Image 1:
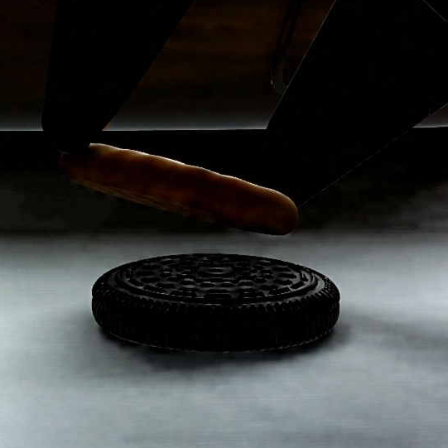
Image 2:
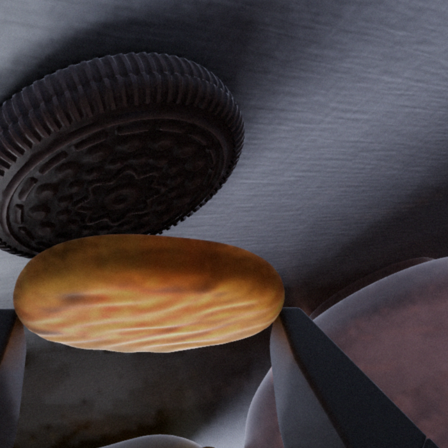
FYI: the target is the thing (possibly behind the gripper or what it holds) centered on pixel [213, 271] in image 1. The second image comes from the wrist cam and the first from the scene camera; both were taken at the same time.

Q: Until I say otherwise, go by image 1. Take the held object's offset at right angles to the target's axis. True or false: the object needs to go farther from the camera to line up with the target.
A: False
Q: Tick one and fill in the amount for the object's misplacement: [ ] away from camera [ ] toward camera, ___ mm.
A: Away from camera, 10.5 mm
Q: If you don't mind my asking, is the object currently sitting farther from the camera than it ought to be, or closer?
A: farther
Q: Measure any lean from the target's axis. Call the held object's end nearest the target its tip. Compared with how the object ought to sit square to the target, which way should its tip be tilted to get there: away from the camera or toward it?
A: Away from the camera
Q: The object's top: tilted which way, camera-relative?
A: Away from the camera.
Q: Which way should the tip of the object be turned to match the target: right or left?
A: Right
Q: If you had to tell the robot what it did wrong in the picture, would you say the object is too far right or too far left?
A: I'd say it's too far left.
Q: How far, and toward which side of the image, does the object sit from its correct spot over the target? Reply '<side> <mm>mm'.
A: left 6.9mm
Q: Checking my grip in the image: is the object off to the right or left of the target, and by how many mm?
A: Left, 6.9 mm
